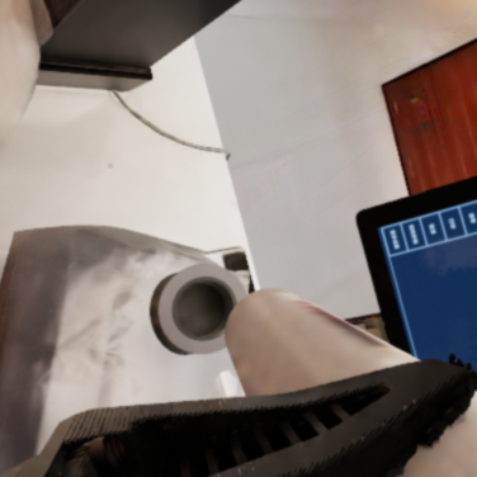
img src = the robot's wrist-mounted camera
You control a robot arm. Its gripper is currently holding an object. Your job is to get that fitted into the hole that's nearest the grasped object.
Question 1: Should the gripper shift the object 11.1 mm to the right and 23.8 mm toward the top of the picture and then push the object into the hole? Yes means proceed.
No. Tilt the object's rear end 10 degrees to the right and 10 degrees toward the top of the picture, pivoting on its leading end. Then make that move, and slide it straight in.
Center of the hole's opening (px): (205, 308)
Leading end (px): (269, 330)
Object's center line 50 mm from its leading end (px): (284, 347)
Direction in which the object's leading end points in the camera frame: [-0.33, 0.02, 0.94]

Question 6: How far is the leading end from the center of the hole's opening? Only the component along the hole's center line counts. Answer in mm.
Unclear from nearly end-on: roughly 186 to 243 mm. A side view would help.
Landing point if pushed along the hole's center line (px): (192, 332)
